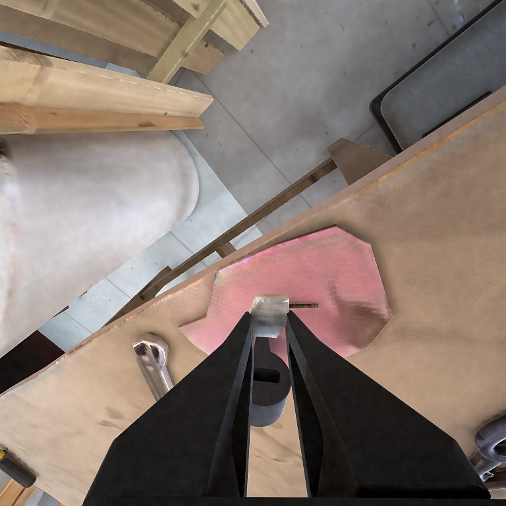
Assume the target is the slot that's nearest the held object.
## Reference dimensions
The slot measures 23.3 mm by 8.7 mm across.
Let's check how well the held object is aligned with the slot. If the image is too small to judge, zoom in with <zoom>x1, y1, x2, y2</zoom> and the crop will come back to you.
<zoom>160, 290, 340, 470</zoom>
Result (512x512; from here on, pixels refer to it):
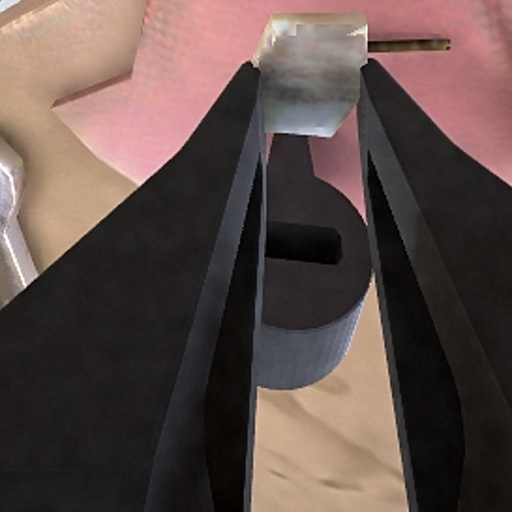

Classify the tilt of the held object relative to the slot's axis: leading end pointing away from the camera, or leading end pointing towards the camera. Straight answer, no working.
away

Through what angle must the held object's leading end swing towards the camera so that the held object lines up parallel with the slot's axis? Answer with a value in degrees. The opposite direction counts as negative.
4

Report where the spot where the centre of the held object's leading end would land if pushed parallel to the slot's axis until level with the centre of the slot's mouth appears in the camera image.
(267,274)

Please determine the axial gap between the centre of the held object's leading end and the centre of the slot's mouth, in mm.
44.3 mm

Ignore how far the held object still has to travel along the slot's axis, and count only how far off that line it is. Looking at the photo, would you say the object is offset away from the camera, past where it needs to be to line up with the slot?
No

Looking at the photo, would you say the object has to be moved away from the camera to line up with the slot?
Yes

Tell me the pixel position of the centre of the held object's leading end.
(296,126)

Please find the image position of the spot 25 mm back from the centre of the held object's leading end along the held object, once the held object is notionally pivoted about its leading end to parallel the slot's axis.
(317,16)

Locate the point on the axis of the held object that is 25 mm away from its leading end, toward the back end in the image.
(321,23)

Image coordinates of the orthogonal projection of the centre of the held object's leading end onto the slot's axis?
(320,95)

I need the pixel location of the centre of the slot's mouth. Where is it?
(289,240)
